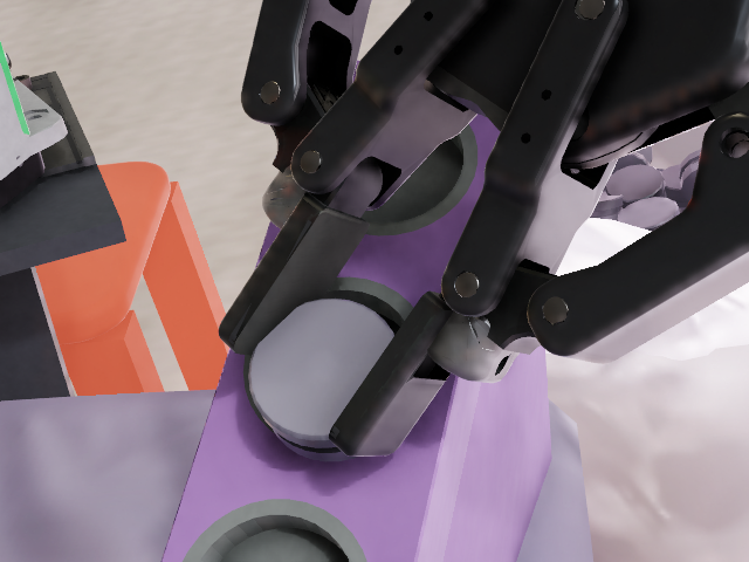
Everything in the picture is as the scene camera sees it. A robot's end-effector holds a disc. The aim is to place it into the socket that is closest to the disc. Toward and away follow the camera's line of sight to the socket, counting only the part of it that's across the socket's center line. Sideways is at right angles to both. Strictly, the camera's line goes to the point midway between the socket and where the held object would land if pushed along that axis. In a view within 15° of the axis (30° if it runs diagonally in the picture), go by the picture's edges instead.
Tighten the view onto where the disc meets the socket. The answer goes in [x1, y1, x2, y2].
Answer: [100, 132, 530, 562]
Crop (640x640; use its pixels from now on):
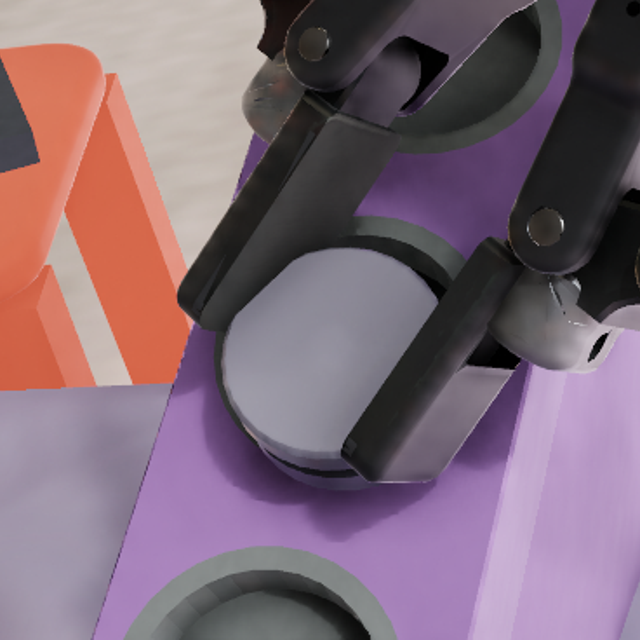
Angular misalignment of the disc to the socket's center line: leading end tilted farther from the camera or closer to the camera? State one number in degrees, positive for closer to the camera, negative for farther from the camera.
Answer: -1
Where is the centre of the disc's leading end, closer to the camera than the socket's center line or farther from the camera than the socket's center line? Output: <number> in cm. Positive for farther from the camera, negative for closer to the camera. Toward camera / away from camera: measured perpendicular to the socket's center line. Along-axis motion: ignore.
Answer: -0.91
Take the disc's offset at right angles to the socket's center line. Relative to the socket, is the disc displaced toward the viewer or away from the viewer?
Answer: Toward the viewer
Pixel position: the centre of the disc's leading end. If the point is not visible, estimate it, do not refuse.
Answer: [353, 389]
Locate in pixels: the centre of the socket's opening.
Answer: [351, 339]
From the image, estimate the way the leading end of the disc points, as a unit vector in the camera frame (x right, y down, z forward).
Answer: [0.16, 0.47, 0.87]
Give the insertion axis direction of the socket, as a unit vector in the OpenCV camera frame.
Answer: [0.17, 0.48, 0.86]
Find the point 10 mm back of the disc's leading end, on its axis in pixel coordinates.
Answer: [340, 363]
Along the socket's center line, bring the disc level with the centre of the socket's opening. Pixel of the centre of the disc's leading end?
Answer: [355, 395]
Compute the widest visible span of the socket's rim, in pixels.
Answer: 238
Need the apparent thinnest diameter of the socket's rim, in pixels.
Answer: 209
